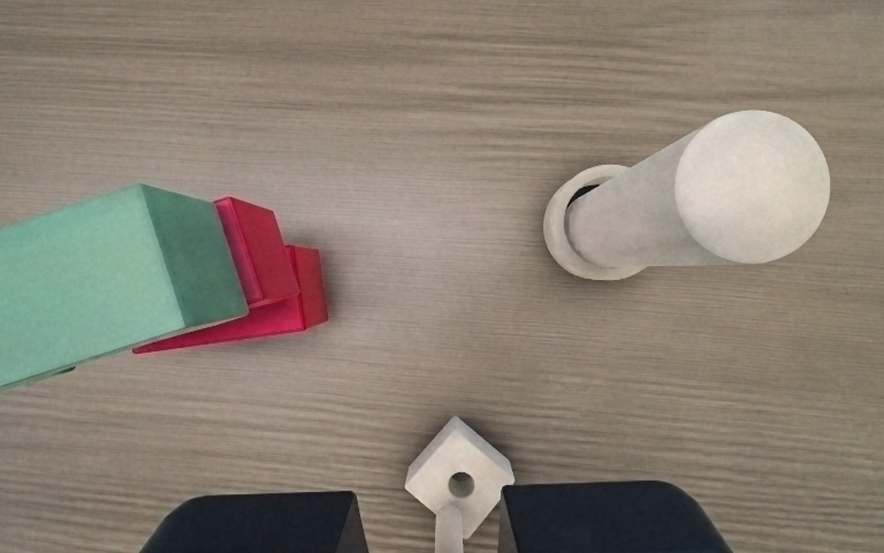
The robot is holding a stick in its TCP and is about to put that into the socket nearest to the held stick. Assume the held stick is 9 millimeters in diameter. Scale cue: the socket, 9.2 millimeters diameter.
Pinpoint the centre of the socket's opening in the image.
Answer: [461, 485]
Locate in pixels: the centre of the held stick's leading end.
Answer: [448, 516]
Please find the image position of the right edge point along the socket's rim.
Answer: [474, 485]
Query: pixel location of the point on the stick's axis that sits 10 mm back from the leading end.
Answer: [448, 535]
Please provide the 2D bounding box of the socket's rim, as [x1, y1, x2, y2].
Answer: [448, 472, 474, 498]
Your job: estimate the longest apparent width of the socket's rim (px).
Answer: 26 px
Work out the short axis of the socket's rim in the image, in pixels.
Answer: 26 px
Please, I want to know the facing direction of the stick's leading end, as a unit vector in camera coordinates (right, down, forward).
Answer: [0.01, -0.10, 0.99]
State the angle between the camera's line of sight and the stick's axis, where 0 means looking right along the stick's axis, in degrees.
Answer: 34.1°
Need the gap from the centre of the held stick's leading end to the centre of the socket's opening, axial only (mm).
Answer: 3 mm
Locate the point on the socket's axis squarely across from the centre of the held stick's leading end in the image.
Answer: [461, 490]
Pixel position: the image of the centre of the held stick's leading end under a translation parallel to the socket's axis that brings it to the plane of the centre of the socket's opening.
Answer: [448, 511]
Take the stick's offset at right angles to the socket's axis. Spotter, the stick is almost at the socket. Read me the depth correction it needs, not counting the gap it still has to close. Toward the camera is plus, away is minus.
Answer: +9 mm
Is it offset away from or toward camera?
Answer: Away
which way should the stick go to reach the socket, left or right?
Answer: right
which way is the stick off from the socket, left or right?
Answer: left
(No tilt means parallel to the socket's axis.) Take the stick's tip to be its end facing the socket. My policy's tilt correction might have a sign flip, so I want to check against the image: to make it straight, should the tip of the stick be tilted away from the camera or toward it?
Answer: The tip should be tilted away from the camera.
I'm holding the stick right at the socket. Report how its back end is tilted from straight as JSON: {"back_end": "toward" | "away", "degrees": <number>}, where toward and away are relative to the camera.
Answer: {"back_end": "away", "degrees": 5.1}
